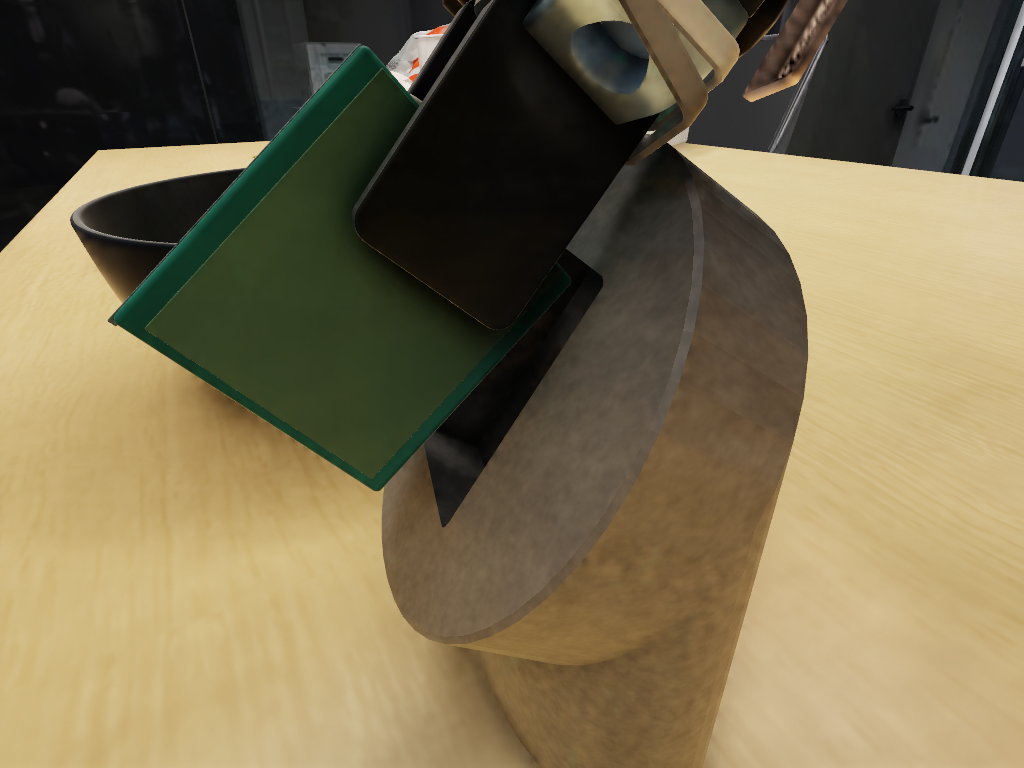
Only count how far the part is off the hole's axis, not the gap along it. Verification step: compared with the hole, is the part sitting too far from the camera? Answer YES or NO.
YES
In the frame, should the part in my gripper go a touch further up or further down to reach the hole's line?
up
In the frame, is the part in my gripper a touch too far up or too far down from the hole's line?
down
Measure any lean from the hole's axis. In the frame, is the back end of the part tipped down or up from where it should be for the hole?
up
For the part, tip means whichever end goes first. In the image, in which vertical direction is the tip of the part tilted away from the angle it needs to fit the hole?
Down
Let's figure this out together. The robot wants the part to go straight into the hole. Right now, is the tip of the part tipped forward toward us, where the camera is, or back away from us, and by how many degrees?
Back away from us, 4 degrees.
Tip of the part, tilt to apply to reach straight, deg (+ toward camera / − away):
4°
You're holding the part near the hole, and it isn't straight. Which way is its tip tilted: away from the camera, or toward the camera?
away
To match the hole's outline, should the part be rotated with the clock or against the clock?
with
